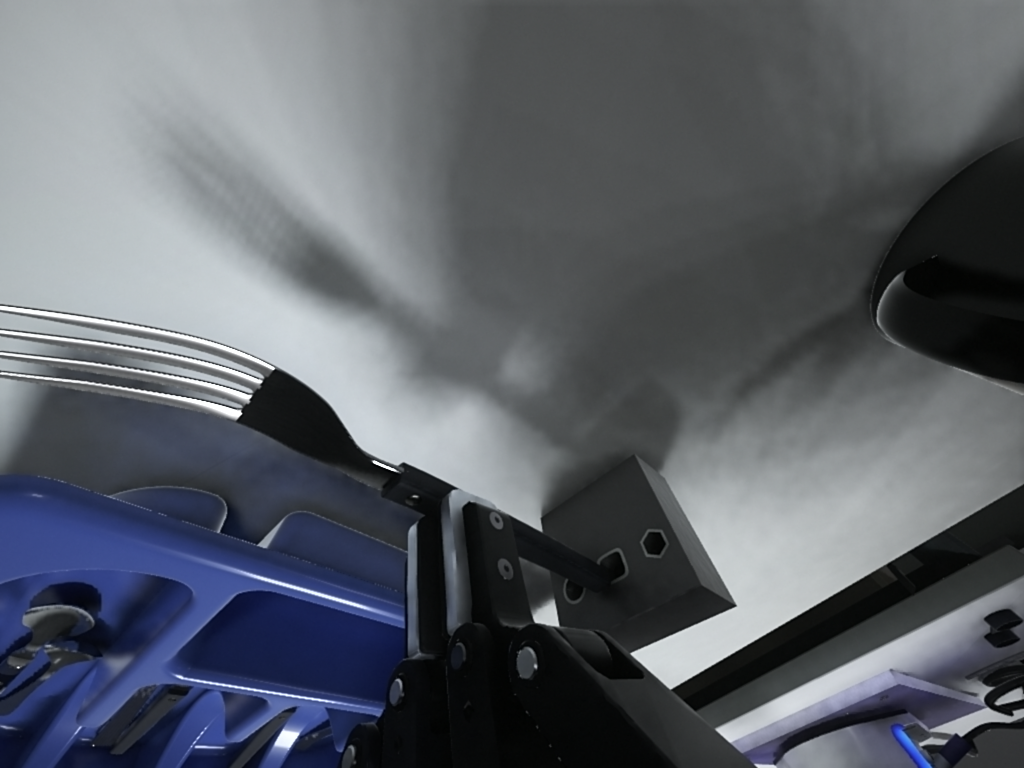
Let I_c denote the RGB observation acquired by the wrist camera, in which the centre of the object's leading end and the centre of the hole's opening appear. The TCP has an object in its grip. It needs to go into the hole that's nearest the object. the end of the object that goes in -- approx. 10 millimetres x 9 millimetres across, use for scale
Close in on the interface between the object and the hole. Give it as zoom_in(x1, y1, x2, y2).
zoom_in(550, 540, 650, 640)
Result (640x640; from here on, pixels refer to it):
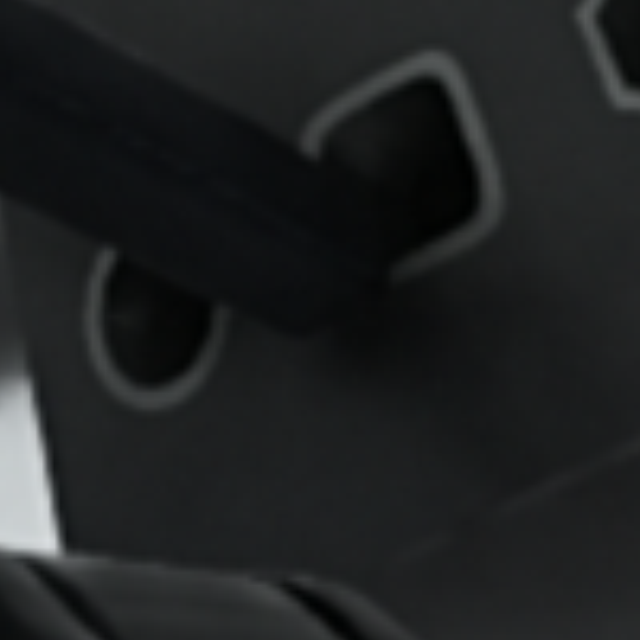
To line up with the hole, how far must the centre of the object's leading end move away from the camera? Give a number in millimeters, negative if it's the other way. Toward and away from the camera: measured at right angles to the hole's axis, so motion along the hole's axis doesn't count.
-2.2
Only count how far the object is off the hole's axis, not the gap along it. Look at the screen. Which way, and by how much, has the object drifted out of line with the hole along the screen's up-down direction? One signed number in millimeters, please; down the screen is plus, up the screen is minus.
+7.4 mm
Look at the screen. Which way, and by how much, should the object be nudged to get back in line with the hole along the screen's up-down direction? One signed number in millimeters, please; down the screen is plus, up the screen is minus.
-7.4 mm
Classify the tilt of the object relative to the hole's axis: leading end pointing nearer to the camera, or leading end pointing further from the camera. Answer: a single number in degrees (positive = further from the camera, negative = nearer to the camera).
1.3
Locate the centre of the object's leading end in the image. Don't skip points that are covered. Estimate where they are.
[329, 260]
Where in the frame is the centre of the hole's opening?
[398, 170]
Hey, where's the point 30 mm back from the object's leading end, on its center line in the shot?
[54, 130]
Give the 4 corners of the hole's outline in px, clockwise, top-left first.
[310, 133], [439, 58], [493, 210], [355, 285]
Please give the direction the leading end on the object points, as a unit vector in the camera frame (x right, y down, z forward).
[0.71, 0.54, 0.46]
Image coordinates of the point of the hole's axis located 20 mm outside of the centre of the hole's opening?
[221, 78]
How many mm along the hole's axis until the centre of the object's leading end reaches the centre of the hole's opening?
1.1 mm
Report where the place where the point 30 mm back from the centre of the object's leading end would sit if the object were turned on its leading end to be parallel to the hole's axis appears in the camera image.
[48, 124]
